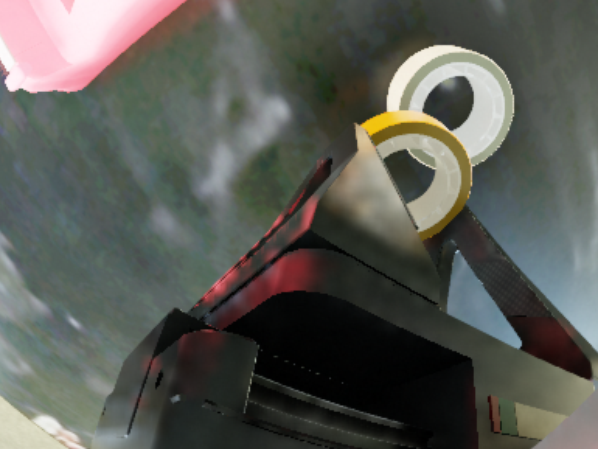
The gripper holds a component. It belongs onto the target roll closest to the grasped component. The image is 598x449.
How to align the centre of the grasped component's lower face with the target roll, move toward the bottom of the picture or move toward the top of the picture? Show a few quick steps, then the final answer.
Leading end at (399, 171), target roll at (458, 113)
Gap along the axis ≈ 1.0 mm
Pushed straight on, it lands at (398, 170)
Its miss has a component of 53.2 px toward the bottom of the picture
Scale that way ≈ 2.83 px/mm
Offset = 53.2 / 2.83 = 18.8 mm
Answer: Up
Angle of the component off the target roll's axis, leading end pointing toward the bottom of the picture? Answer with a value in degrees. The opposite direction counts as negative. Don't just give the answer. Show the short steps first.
Leading end at (399, 171)
10 mm back along its center line: (406, 184)
If it were straight, that would be at (406, 184)
The difference has a component of 0.2 px toward the bottom of the picture
At about 2.9 px/mm, that's 0.2 / 2.9 = 0.1 mm
Its tail end leans asin(0.1 / 10) = 1° that way, so its leading end points toward the top of the picture
Answer: -1
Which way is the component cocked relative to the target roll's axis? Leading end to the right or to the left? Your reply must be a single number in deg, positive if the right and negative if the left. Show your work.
Leading end at (399, 171)
10 mm back along its center line: (406, 184)
If it were straight, that would be at (406, 184)
The difference has a component of 0.2 px to the right
At about 3.13 px/mm, that's 0.2 / 3.13 = 0.1 mm
Its tail end leans asin(0.1 / 10) = 1° that way, so its leading end points to the left
Answer: -1
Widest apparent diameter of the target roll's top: 125 px
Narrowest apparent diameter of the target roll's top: 112 px
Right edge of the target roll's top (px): (514, 110)
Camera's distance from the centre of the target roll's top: 13.6 cm
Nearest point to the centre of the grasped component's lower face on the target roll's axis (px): (459, 114)
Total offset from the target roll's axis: 27.7 mm
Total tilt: 1°
